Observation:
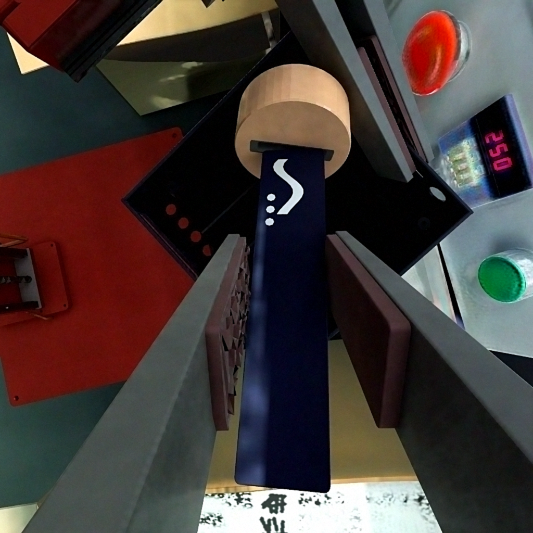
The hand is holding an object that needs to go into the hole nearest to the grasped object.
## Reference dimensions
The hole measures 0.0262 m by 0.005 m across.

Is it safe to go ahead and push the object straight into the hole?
Not yet. Twist the object 12 deg clockwise, as seen from its back end. Then push it straight in.

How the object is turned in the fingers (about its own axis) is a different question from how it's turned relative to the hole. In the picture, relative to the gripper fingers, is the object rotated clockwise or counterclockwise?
It's rotated counterclockwise.

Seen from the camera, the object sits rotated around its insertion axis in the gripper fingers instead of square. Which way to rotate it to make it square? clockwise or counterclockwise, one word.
clockwise

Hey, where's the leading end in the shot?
(293, 150)

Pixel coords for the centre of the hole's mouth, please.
(291, 150)

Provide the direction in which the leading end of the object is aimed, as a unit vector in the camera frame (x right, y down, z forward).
[0.06, -0.91, 0.41]

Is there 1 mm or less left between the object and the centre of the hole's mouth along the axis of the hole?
Yes

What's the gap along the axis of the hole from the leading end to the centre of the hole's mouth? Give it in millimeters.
0 mm

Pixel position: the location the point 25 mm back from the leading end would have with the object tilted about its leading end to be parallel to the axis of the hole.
(290, 206)

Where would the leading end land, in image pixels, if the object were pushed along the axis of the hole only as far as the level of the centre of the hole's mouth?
(293, 150)

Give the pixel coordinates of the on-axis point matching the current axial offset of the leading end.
(291, 151)

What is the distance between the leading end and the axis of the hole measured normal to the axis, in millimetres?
1
